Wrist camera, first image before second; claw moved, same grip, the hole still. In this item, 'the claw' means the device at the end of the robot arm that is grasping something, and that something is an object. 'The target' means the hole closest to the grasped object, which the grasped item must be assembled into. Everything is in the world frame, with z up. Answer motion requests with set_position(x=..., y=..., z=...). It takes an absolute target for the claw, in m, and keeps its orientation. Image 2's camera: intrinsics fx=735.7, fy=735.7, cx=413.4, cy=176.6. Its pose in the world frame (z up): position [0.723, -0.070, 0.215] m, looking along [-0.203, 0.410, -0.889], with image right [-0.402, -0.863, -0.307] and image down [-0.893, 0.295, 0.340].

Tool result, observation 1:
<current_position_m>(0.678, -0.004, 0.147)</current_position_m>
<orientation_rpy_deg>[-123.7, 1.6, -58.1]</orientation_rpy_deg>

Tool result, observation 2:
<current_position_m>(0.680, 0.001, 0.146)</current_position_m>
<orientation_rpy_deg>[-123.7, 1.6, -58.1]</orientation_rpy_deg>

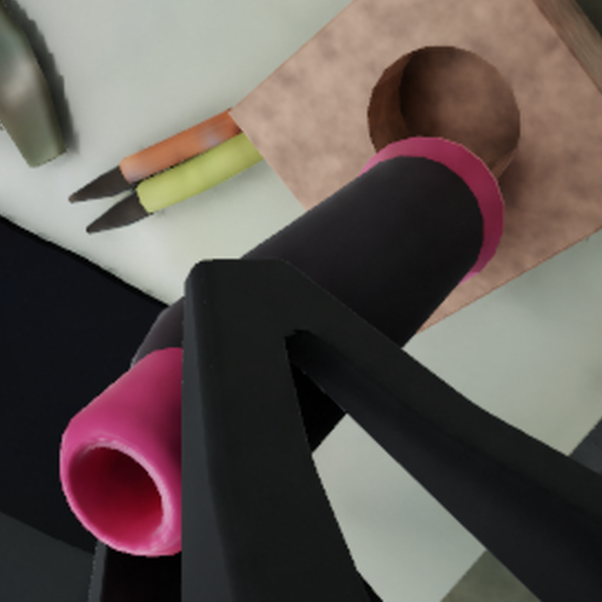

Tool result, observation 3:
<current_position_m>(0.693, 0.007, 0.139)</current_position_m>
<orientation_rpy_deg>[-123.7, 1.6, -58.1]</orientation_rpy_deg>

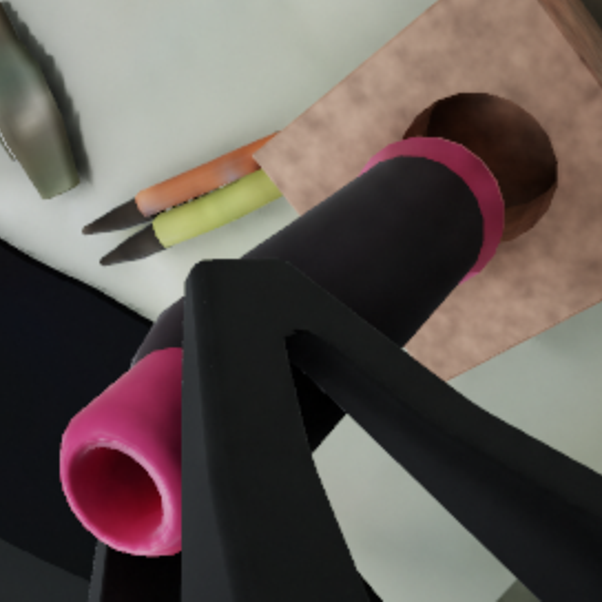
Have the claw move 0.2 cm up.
set_position(x=0.693, y=0.007, z=0.141)

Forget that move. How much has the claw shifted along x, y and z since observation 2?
(0.013, 0.006, -0.007)
